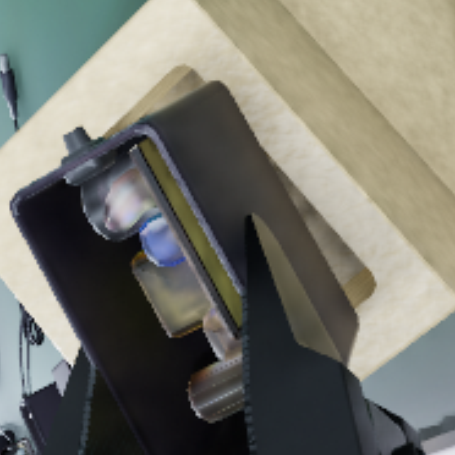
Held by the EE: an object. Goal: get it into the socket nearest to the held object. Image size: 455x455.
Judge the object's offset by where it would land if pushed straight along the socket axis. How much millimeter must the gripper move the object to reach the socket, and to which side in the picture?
1.4 mm to the left

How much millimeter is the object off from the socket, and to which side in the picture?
1.4 mm to the right

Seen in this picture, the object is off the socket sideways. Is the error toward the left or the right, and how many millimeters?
Toward the right, 1.4 mm

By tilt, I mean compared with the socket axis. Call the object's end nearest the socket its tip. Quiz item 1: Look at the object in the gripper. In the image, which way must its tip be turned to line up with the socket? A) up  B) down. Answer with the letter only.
A

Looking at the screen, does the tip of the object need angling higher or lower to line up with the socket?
Higher

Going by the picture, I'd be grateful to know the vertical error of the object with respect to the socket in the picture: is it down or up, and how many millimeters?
Down, 1.7 mm

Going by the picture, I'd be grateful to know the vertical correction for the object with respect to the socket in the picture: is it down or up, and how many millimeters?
Up, 1.7 mm

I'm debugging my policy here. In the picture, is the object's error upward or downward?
Downward

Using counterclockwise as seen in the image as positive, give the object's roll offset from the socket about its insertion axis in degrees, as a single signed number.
-12

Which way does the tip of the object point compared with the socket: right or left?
Left
